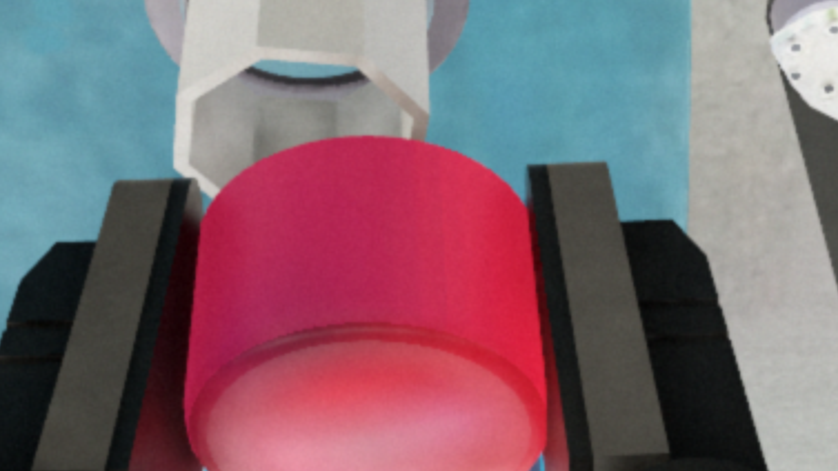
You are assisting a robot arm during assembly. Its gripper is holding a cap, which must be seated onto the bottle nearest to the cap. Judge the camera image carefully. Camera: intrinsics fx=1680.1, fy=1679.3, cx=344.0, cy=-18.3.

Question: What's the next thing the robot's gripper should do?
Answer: Shift the cap 6.3 mm left and 3.6 mm toward the camera. Then guide it straight on.
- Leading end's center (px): x=366, y=251
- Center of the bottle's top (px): x=299, y=141
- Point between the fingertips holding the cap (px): x=366, y=302
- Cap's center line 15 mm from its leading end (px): x=367, y=395
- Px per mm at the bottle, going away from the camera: 7.7
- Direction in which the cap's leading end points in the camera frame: [0.00, -0.66, 0.75]
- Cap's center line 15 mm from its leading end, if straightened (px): x=365, y=393
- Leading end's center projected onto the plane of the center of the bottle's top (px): x=366, y=170
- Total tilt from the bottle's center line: 1°
